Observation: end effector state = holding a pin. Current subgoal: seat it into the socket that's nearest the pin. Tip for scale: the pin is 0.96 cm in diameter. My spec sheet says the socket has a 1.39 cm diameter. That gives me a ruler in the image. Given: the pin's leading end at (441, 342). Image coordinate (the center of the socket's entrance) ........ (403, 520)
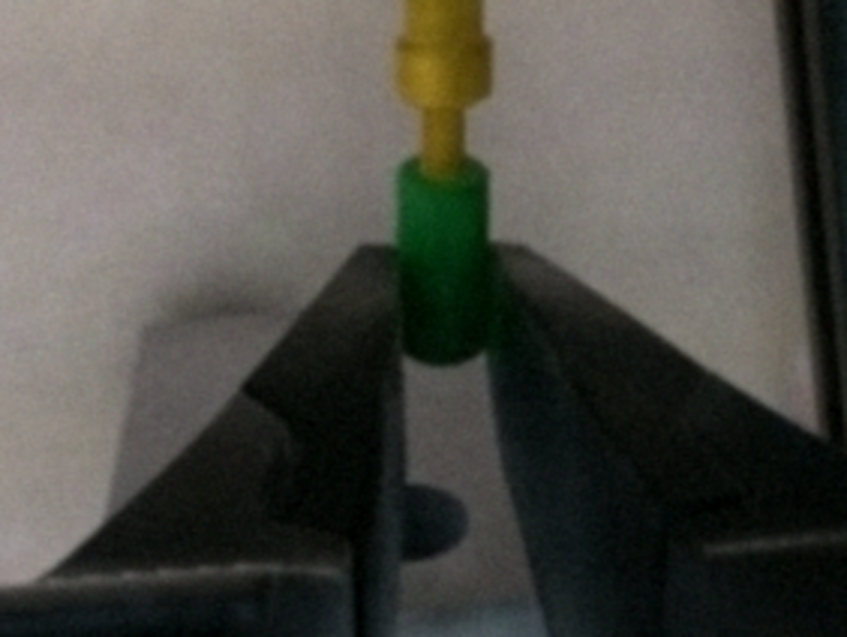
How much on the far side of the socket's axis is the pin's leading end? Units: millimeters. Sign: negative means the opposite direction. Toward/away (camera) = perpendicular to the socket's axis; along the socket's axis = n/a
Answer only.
+3.3
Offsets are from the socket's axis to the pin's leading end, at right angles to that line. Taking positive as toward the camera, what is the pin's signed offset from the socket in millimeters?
-3.3 mm
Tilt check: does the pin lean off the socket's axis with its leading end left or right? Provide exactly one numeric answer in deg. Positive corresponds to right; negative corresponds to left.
-1
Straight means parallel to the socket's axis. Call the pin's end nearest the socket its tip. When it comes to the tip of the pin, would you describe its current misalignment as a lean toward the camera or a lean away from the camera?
Away
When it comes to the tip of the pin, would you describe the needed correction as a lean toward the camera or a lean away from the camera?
Toward
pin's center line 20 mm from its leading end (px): (442, 169)
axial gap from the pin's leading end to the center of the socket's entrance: 17.6 mm
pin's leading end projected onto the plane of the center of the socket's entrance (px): (443, 501)
